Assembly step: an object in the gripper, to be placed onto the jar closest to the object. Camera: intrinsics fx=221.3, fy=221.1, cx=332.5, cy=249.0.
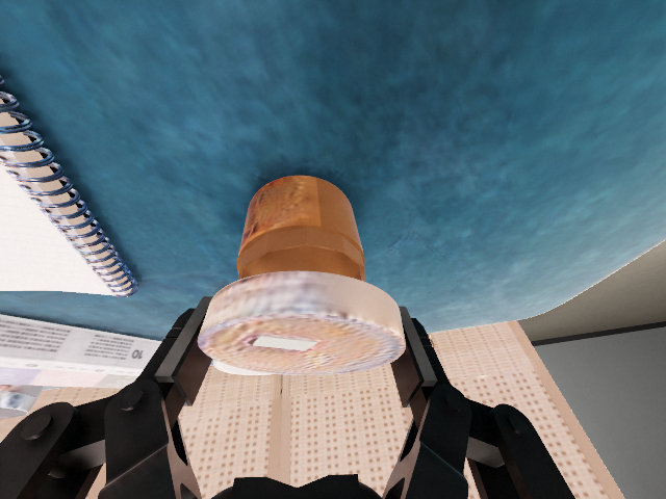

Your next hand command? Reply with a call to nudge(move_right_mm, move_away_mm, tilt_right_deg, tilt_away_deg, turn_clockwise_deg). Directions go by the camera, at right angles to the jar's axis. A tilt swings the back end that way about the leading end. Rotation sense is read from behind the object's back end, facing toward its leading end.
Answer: nudge(-1.2, 16.1, 6, -1, 0)
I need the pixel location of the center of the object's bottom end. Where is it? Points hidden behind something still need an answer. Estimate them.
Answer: [307, 321]
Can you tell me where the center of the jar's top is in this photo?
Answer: [304, 286]
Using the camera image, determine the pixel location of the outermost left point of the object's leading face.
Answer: [215, 319]
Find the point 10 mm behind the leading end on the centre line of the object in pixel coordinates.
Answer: [306, 343]
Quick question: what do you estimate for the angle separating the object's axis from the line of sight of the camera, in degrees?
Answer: 67.8
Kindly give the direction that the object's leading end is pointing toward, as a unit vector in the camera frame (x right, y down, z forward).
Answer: [-0.01, -0.76, 0.65]
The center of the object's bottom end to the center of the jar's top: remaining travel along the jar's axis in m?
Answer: 0.0288 m
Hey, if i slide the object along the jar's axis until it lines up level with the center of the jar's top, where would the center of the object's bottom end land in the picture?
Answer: [305, 271]
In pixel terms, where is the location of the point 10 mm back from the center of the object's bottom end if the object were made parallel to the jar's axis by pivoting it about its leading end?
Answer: [308, 343]
